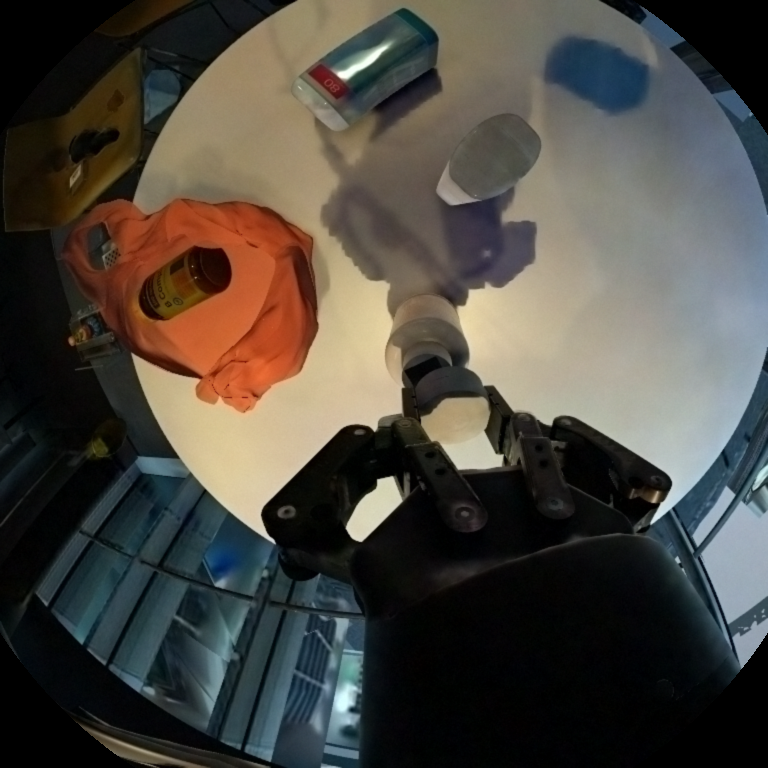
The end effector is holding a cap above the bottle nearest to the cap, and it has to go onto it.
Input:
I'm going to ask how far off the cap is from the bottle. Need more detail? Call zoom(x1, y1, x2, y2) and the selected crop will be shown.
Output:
zoom(360, 280, 520, 440)
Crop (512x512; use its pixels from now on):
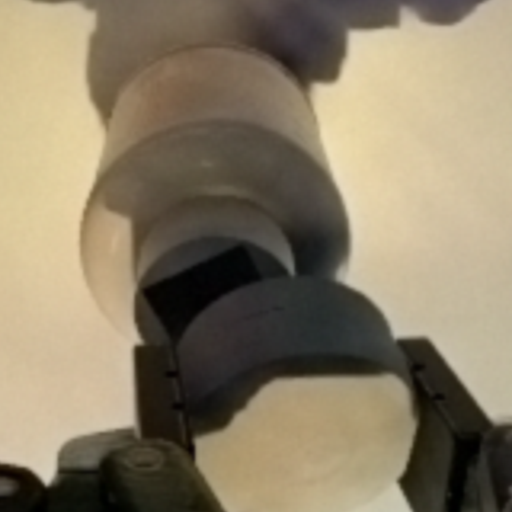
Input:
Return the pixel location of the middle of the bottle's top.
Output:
x=216, y=312
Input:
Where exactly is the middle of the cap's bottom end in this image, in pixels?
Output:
x=284, y=366
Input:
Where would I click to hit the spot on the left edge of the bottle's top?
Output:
x=133, y=318
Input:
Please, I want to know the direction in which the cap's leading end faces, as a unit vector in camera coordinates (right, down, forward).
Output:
[0.01, -0.64, 0.77]
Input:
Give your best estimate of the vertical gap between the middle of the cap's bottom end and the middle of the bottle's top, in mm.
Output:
19.0 mm
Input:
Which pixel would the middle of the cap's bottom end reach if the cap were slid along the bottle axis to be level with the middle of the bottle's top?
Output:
x=277, y=311
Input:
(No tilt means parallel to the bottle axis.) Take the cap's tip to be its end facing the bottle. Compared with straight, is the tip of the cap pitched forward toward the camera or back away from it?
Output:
The tip is pitched forward toward the camera.
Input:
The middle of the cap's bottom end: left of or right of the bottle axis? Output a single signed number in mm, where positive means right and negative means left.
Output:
11.3
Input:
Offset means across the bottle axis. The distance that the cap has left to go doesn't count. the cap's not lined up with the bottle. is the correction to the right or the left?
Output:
to the left
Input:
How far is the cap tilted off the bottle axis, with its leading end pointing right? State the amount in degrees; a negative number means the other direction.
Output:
-4
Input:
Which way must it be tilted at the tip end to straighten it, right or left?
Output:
right
